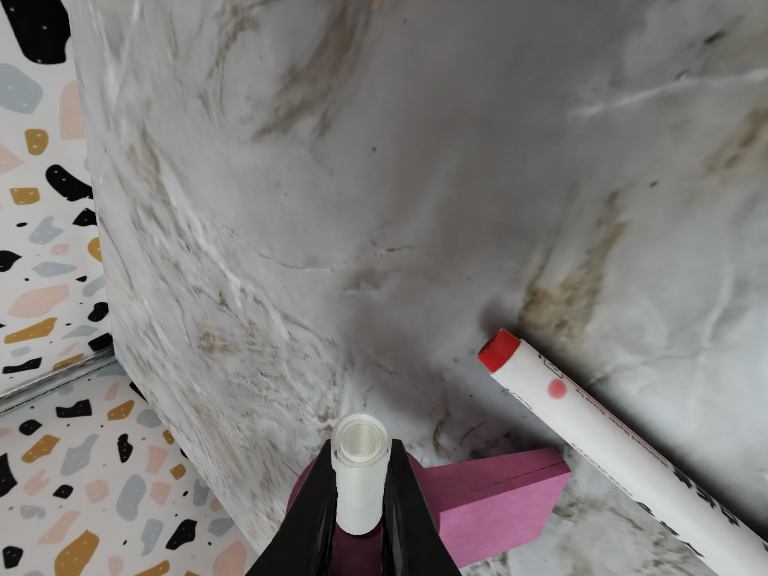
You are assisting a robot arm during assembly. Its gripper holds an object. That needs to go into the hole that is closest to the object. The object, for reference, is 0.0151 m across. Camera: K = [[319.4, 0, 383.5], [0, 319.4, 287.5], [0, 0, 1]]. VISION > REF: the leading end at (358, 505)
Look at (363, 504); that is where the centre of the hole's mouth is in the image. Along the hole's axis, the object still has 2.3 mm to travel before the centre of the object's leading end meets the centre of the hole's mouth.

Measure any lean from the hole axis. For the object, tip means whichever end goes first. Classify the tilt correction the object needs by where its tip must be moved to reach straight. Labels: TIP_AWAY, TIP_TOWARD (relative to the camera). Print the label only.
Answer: TIP_TOWARD
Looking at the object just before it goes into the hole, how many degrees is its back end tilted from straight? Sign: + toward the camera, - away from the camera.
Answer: +6°
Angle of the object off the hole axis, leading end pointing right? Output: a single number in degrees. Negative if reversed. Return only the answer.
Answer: -1
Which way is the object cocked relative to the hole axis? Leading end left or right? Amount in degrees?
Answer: left, 1°
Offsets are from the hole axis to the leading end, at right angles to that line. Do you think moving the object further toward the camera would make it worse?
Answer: Yes
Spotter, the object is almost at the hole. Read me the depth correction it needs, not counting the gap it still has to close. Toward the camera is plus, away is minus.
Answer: -1.5 mm
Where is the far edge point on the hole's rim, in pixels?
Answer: (363, 474)
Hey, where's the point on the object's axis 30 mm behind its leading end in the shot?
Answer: (360, 451)
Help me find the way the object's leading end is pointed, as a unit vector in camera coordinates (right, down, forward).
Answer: [-0.06, 0.83, 0.55]
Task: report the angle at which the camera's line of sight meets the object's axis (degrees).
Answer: 22°
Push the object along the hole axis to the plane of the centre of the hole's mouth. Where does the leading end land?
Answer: (358, 509)
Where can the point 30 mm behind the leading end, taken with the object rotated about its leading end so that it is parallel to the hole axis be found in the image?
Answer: (357, 439)
